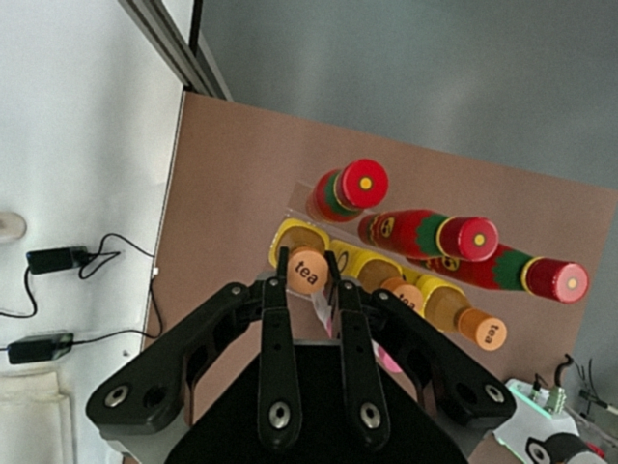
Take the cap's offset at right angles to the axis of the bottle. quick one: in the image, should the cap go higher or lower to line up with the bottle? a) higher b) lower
a
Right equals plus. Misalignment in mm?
1 mm
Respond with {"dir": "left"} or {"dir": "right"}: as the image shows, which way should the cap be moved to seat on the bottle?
{"dir": "left"}
